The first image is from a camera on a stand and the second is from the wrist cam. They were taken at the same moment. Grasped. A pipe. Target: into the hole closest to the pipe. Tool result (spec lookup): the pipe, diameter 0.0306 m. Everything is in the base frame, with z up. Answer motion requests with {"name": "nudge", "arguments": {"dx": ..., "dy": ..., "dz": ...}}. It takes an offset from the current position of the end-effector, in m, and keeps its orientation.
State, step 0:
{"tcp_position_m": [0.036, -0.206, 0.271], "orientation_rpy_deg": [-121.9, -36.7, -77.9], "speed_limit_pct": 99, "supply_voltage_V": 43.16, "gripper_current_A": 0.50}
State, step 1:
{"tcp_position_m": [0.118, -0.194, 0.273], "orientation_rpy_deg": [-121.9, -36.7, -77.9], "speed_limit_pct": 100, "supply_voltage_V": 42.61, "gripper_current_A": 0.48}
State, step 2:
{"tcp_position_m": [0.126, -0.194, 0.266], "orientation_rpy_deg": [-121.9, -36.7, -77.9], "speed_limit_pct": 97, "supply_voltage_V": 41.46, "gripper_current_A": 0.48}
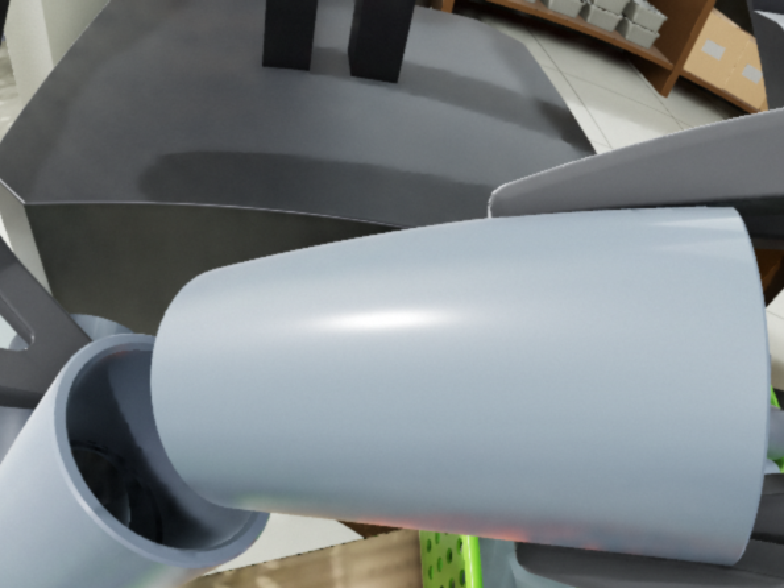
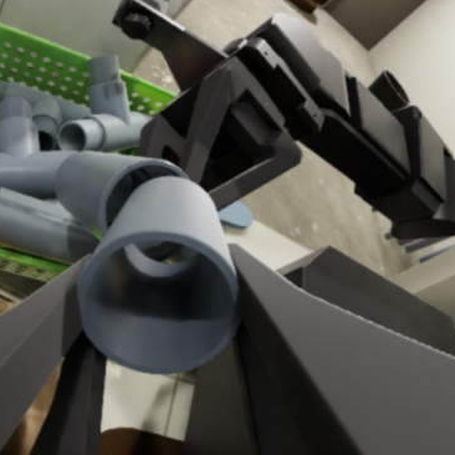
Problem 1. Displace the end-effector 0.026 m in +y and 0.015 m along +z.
{"name": "nudge", "arguments": {"dx": 0.000, "dy": 0.026, "dz": 0.015}}
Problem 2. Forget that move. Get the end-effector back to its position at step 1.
{"name": "nudge", "arguments": {"dx": -0.008, "dy": 0.000, "dz": 0.007}}
